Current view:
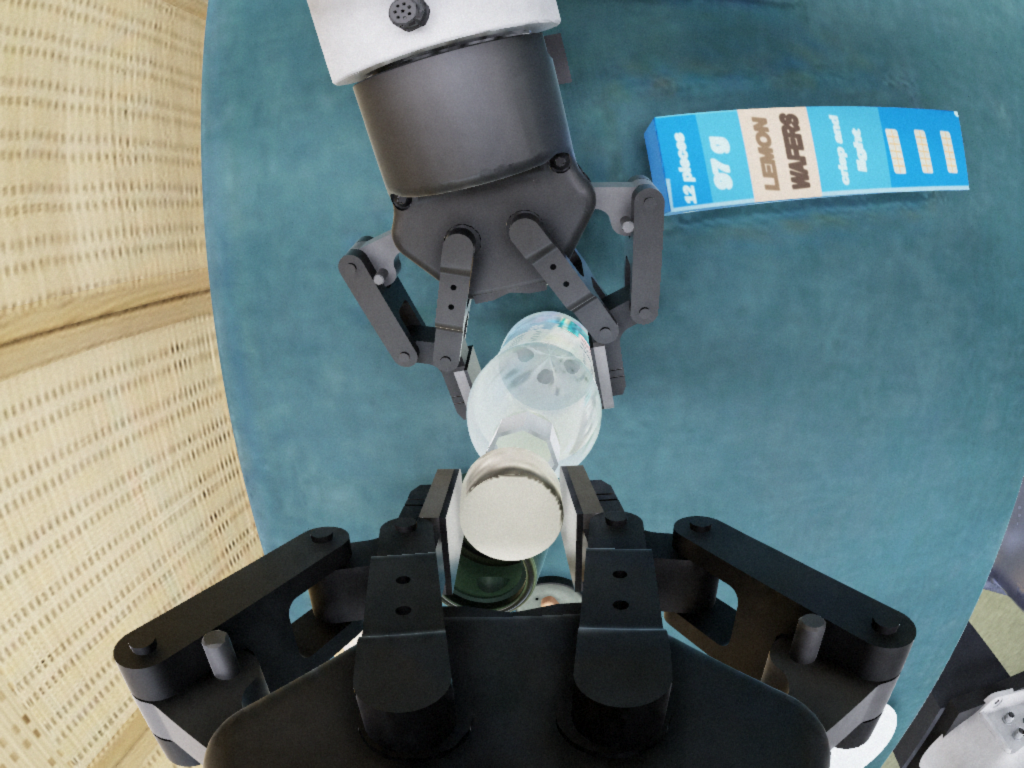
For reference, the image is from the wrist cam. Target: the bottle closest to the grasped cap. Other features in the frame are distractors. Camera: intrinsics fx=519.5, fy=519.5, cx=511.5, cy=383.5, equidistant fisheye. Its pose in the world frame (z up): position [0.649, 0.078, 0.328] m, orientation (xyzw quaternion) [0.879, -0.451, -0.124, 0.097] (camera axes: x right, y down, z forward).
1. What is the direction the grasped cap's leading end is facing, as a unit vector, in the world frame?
[-0.09, 0.12, -0.99]
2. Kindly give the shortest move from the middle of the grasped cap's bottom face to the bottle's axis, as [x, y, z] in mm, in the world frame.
[3.1, 0.4, 0.0]
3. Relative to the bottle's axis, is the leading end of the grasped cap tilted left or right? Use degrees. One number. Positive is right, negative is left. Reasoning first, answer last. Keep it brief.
Leading end at (510, 489)
10 mm back along its center line: (511, 505)
If it were straight, that would be at (506, 505)
The difference has a component of 4.7 px right
At about 3.34 px/mm, that's 4.7 / 3.34 = 1.4 mm
Its back end leans asin(1.4 / 10) = 8° that way, so its leading end points left
=> -8
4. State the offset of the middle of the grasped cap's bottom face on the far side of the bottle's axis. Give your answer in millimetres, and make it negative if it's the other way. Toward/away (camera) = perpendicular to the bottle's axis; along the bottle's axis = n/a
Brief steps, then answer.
Leading end at (510, 489), bottle at (521, 461)
Gap along the axis ≈ 15.8 mm
Pushed straight on, it lands at (516, 468)
Its miss has a component of 8.0 px farther from the camera
Scale that way ≈ 2.6 px/mm
Offset = 8.0 / 2.6 = 3.1 mm
=> 3.1
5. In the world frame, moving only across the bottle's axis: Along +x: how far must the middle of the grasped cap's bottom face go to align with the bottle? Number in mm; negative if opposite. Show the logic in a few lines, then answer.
Move right ≈ 0.8 mm, along [0.36, -0.93, 0.00]
Move farther from the camera ≈ -3.1 mm, along [-0.93, -0.36, 0.00]
x: 0.8 × 0.36 + -3.1 × -0.93 = 3.2 mm
=> 3.2
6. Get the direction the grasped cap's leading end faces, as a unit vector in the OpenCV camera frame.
[-0.02, -0.27, 0.96]
